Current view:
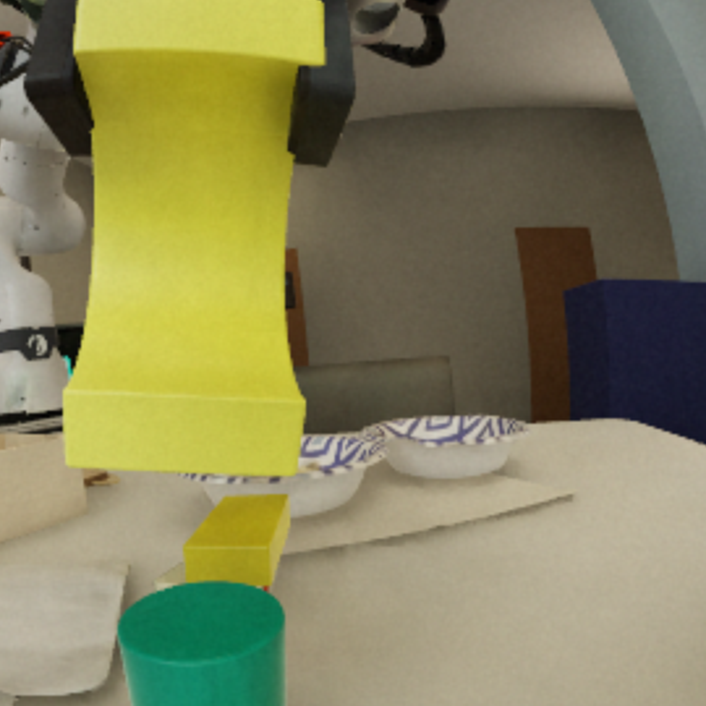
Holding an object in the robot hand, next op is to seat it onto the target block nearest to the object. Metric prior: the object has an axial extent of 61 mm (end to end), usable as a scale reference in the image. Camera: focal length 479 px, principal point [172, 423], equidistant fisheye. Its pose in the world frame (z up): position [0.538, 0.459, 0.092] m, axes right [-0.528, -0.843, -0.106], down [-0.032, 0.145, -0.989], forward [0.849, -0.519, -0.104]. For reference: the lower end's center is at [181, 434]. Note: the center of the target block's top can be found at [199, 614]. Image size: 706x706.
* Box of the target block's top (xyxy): [116, 579, 284, 661]
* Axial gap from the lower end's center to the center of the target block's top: 30.7 mm
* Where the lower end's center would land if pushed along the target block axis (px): [200, 615]
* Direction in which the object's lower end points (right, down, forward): [-0.04, 0.95, 0.32]
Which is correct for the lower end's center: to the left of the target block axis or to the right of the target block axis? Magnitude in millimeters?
0.0 mm
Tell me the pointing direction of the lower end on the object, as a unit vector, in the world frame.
[0.26, 0.00, -0.96]
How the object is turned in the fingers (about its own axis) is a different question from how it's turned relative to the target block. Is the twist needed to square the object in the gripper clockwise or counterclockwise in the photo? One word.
clockwise
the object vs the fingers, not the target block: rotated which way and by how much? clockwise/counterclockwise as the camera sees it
counterclockwise, 7.3°
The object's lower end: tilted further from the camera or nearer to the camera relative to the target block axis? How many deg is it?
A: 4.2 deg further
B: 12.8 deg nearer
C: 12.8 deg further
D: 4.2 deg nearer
C
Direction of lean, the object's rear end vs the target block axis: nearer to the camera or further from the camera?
Nearer
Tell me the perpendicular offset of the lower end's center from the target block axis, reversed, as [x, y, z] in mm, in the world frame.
[0.2, -0.1, 0.0]
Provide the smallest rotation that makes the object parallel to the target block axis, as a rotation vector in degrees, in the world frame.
[0, 15, 0]
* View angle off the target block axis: 61.0 deg
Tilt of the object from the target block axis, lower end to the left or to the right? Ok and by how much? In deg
Left, 8.2 deg
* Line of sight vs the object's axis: 70.0 deg
